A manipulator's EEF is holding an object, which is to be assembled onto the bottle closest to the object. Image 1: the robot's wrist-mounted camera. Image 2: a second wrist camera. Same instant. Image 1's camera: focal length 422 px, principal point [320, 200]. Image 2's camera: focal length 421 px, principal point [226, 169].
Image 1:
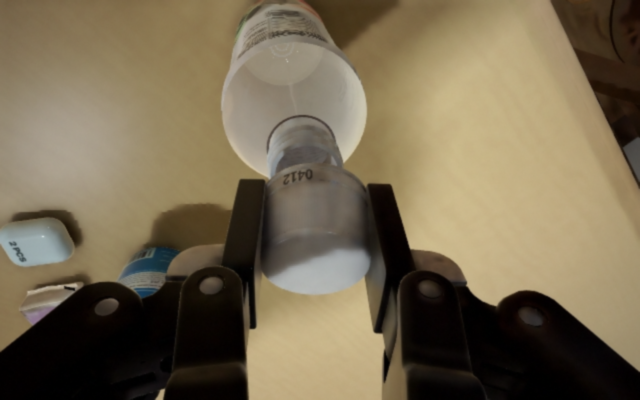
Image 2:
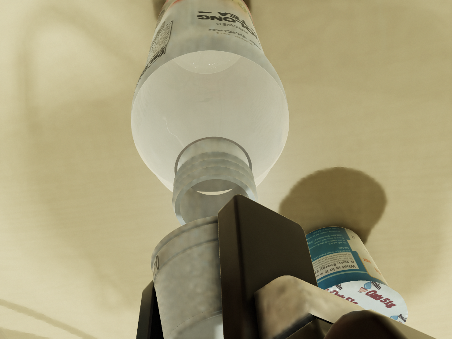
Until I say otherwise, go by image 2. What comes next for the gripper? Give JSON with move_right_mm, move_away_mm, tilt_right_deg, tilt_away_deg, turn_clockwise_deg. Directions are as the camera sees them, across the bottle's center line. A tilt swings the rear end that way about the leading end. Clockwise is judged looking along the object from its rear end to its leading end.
{"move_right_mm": 1.4, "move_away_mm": 1.4, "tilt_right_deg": -8, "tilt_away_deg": -13, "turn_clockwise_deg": 0}
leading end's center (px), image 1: [314, 202]
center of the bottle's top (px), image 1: [306, 174]
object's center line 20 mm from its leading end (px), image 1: [315, 256]
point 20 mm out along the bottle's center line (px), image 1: [312, 206]
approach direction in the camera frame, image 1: [-0.12, -0.54, 0.84]
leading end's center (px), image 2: [212, 253]
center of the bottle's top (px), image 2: [215, 208]
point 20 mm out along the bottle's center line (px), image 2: [218, 255]
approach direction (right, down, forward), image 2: [-0.06, -0.55, 0.84]
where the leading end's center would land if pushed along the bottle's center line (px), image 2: [210, 204]
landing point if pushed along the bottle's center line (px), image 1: [307, 169]
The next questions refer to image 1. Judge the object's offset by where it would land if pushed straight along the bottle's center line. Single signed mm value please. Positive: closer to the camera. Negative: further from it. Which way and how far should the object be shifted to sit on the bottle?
-2
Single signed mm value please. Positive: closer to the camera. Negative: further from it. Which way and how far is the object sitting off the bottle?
2
